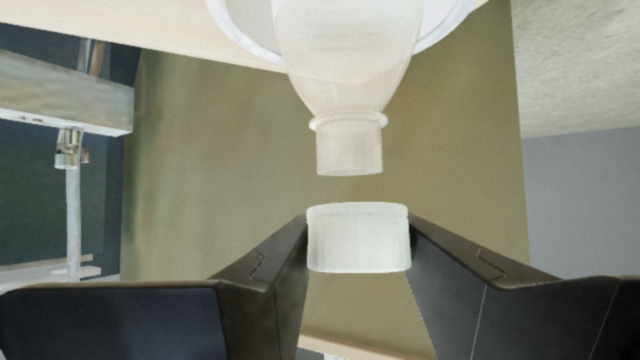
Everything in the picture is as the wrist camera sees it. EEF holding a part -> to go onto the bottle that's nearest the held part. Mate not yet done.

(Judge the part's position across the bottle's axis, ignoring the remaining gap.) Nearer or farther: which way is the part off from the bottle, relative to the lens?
Nearer
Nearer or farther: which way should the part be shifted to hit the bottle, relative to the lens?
Farther
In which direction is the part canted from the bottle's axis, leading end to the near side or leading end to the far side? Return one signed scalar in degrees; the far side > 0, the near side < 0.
+8
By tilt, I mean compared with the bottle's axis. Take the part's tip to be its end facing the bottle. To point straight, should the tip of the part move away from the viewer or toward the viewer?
toward
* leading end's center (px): (355, 208)
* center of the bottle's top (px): (349, 172)
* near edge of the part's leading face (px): (356, 201)
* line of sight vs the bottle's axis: 84°
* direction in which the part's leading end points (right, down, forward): [-0.01, -0.98, 0.21]
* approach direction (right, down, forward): [-0.02, -1.00, 0.08]
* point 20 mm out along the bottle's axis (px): (351, 225)
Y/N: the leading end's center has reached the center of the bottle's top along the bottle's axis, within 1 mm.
no
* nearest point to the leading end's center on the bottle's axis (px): (350, 208)
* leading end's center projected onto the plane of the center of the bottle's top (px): (354, 168)
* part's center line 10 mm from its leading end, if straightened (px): (356, 239)
